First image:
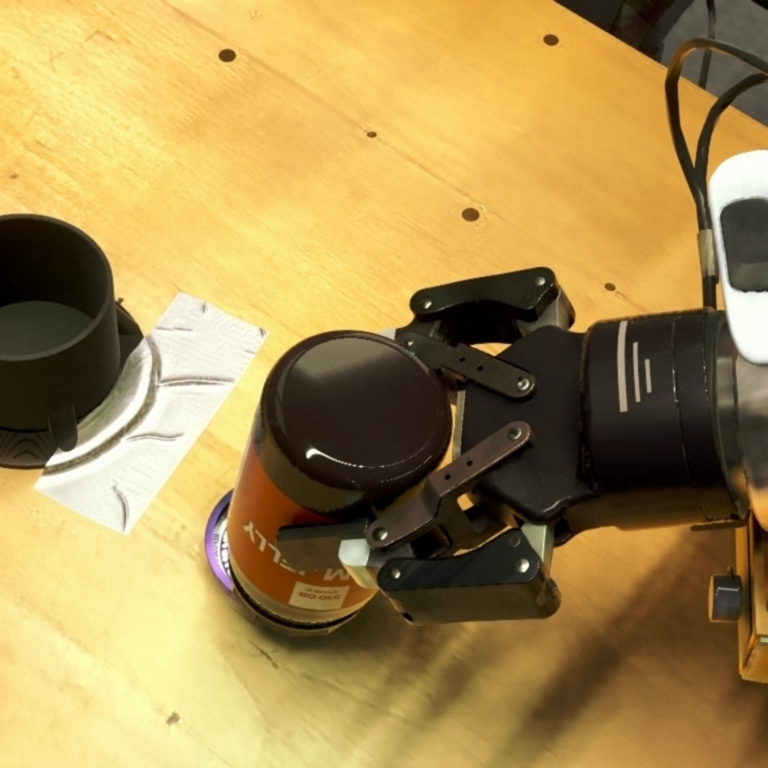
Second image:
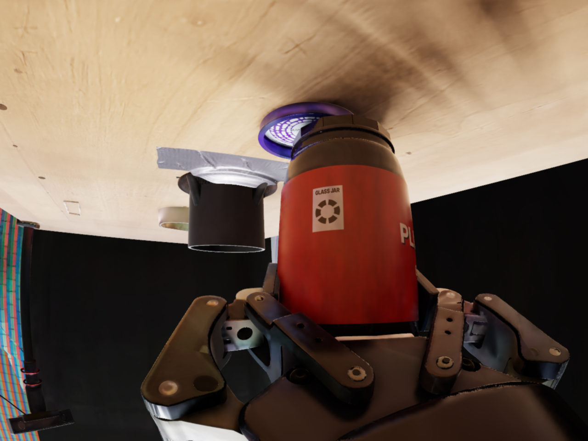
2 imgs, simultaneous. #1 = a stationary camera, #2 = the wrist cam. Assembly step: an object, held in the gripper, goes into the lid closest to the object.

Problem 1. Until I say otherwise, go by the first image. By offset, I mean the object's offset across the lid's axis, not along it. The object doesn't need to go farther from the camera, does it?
Yes, it does.

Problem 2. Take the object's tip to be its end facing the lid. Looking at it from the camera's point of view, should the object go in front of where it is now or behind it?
behind

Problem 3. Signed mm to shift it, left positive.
7.6 mm

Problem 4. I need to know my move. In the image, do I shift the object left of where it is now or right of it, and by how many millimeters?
Left of it, 7.6 mm

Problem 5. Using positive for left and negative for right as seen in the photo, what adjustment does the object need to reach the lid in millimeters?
+7.6 mm

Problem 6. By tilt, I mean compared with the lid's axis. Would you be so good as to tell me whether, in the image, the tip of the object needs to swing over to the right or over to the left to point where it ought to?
It needs to swing 8° over to the right.

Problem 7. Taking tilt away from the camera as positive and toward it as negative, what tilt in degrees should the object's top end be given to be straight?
-2°
